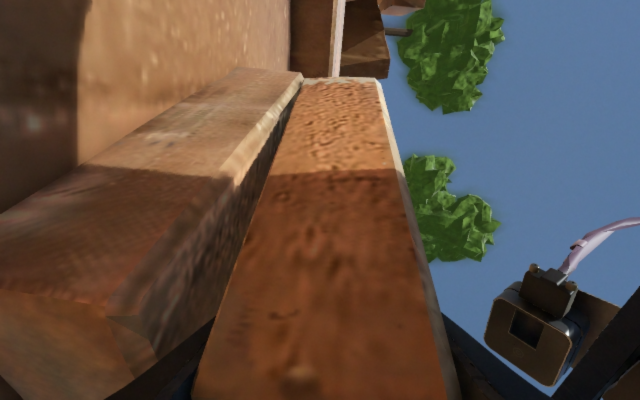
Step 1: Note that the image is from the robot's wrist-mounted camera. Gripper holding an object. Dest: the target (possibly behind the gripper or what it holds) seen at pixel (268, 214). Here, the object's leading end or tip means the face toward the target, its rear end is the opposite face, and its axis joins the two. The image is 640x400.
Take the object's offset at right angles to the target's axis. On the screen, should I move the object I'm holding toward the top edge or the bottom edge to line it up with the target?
top
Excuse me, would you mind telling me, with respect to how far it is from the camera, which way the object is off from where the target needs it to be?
Too near the camera
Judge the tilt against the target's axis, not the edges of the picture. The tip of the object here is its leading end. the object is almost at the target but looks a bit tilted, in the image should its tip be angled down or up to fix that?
its tip should be angled up.
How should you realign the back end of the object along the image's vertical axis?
Tilt it down
